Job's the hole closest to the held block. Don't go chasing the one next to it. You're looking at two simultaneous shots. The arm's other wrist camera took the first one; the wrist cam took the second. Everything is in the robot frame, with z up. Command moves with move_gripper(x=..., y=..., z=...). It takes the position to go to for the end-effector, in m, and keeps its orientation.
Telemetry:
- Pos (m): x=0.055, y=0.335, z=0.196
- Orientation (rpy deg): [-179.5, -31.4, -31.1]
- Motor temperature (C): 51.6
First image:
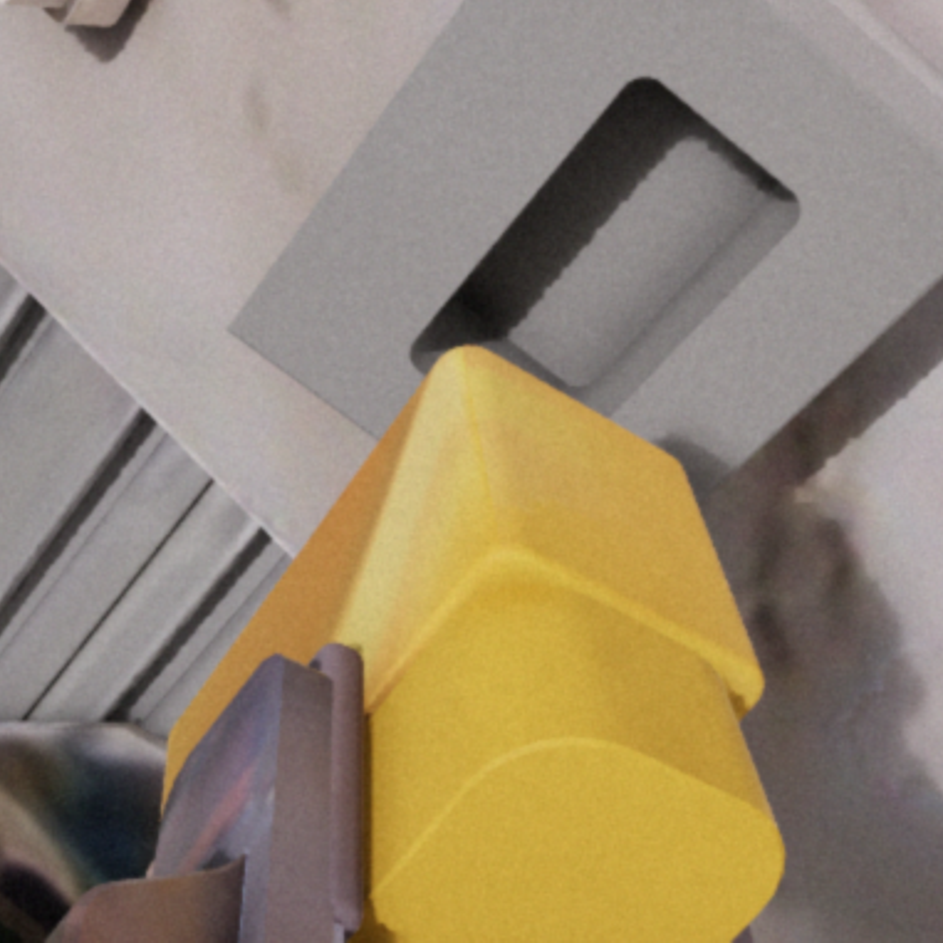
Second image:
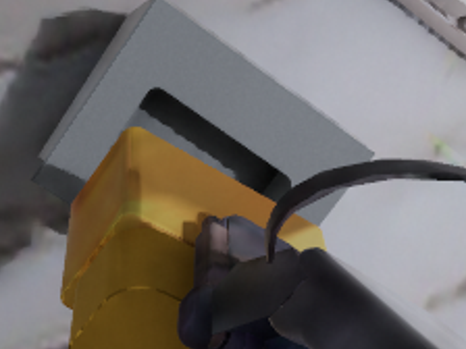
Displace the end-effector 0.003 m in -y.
move_gripper(x=0.055, y=0.332, z=0.196)
